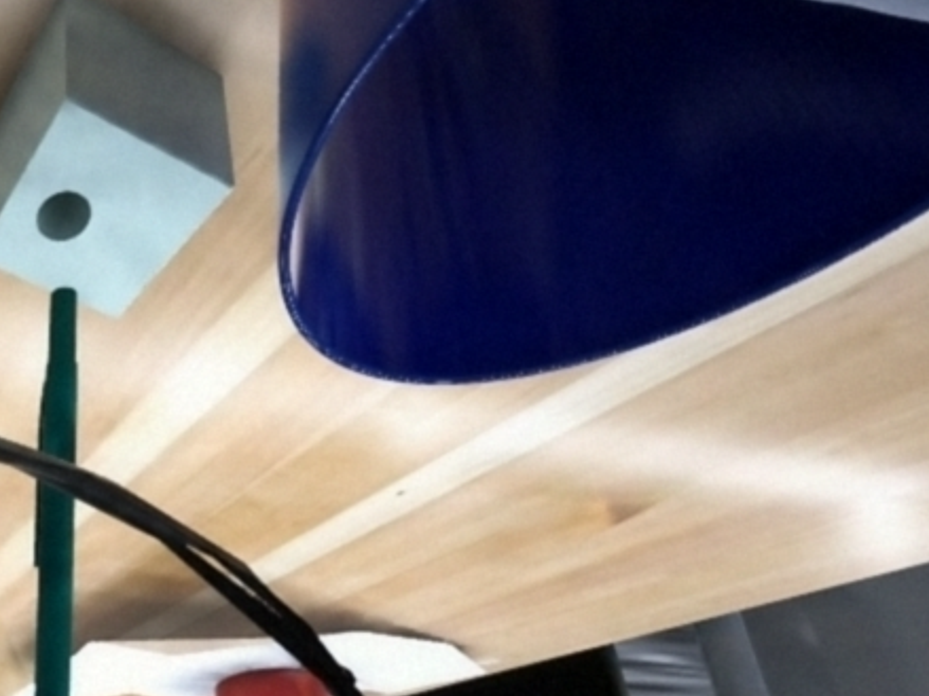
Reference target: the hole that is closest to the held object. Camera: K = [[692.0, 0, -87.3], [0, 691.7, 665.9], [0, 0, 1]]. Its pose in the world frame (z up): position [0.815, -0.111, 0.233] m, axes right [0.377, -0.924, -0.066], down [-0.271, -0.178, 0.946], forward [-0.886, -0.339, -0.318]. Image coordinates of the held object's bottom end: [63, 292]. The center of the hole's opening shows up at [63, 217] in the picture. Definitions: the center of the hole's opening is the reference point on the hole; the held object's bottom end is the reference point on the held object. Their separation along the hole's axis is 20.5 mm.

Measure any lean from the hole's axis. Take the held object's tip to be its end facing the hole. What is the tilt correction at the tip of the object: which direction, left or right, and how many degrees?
Left, 1.9°
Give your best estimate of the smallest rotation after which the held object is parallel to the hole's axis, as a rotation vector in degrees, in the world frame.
[-10, 18, 0]
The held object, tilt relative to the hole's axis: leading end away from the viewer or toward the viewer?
toward
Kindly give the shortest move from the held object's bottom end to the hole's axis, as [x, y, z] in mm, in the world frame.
[1.4, 0.9, 0.0]
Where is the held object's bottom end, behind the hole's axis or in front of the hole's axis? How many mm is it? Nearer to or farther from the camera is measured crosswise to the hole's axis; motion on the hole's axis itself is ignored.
1.7 mm behind
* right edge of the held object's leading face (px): [77, 291]
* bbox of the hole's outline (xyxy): [36, 191, 91, 241]
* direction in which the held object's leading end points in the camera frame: [0.02, -1.00, -0.03]
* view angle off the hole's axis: 38.7 deg
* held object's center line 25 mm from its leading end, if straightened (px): [64, 383]
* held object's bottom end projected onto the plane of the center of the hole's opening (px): [63, 223]
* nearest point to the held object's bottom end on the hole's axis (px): [63, 285]
